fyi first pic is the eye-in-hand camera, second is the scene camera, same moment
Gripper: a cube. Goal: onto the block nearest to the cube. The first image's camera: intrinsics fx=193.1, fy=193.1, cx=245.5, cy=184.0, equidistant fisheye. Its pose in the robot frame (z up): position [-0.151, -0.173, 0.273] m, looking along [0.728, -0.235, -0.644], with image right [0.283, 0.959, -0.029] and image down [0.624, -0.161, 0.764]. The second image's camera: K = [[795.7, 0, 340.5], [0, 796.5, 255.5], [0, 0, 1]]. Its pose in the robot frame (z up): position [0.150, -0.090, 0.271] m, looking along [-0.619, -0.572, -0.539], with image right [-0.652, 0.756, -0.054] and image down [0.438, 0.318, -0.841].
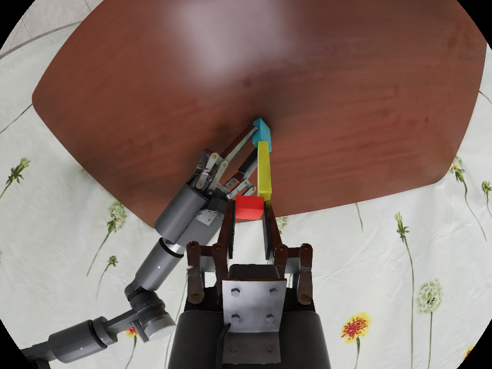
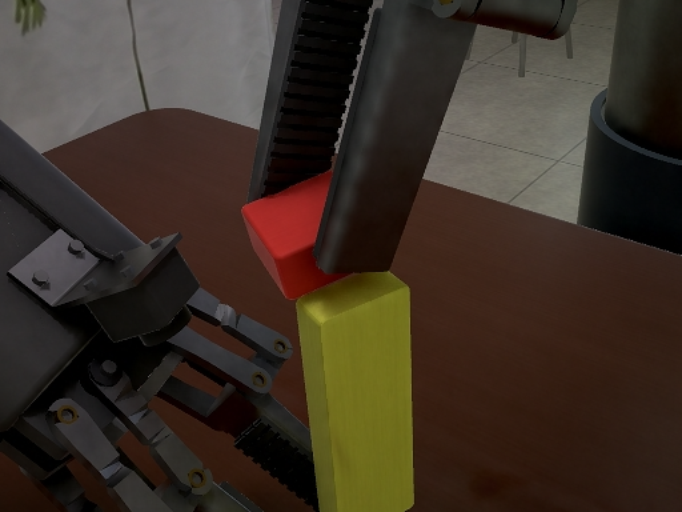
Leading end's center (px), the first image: (248, 201)
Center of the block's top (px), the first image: (264, 199)
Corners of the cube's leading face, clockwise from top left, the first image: (236, 194), (264, 196), (258, 208), (233, 206)
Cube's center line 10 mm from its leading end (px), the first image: (248, 210)
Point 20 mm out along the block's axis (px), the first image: (264, 215)
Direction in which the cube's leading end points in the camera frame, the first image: [0.02, -0.86, 0.51]
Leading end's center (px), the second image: (317, 253)
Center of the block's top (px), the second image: (352, 290)
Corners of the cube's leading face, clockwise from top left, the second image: (251, 248), (343, 209), (388, 259), (288, 304)
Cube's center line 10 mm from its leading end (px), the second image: (310, 225)
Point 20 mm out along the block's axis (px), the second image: (349, 226)
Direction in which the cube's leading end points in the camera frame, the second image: [0.18, 0.77, 0.61]
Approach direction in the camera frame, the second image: [0.05, 0.84, 0.54]
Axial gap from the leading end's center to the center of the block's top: 3 mm
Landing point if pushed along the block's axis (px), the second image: (318, 262)
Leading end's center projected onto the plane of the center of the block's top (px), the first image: (248, 199)
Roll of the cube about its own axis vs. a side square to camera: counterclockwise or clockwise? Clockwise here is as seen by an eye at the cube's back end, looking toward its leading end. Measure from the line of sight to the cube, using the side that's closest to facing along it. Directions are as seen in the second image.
Counterclockwise
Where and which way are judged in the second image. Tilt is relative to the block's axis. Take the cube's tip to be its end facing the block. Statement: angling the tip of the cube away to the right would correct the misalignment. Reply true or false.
false
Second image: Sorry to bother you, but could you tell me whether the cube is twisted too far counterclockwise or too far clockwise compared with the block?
Clockwise
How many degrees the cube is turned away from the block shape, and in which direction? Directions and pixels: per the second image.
8° clockwise
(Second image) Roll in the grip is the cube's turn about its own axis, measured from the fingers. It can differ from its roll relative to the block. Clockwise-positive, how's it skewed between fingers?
+7°
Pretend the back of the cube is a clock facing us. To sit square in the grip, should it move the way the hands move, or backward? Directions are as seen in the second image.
It should move backward, 7°.
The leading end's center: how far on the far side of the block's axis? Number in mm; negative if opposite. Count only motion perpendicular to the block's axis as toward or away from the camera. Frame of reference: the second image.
15
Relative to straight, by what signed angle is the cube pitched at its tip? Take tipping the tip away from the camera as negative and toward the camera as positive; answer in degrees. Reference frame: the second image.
-5°
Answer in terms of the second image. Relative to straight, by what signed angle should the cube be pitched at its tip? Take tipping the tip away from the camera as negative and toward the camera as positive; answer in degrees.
+5°
